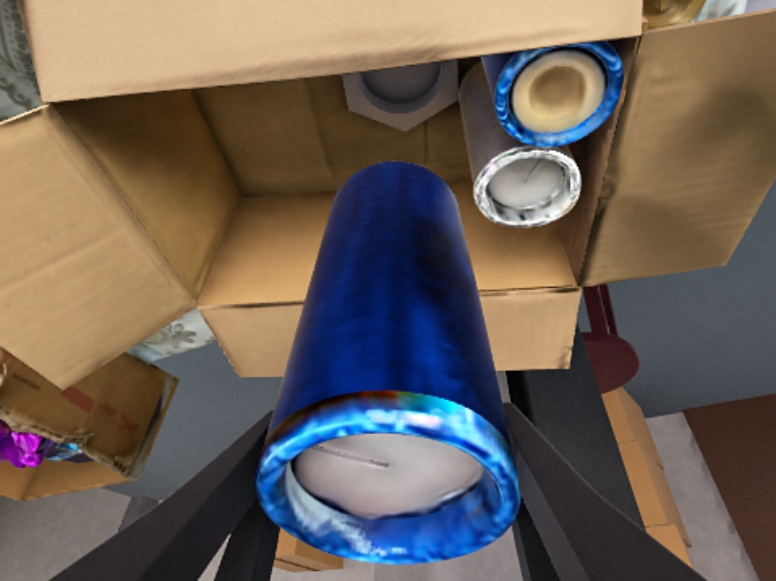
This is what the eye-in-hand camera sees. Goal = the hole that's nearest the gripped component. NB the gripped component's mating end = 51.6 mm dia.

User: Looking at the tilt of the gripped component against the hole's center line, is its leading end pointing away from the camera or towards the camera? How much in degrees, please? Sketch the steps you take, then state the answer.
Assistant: Leading end at [394, 218]
50 mm back along its center line: [392, 300]
If it were straight, that would be at [391, 324]
The difference has a component of 21.2 px towards the camera
At about 1.84 px/mm, that's 21.2 / 1.84 = 11.5 mm
Its back end leans asin(11.5 / 50) = 13° that way, so its leading end points away from the camera
Final answer: Away, 13°
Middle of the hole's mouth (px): [399, 75]
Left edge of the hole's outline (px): [356, 74]
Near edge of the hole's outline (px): [400, 32]
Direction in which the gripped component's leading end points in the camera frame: [0.03, -0.49, 0.87]
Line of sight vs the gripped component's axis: 30°
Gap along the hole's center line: 129.9 mm
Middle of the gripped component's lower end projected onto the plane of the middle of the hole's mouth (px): [399, 74]
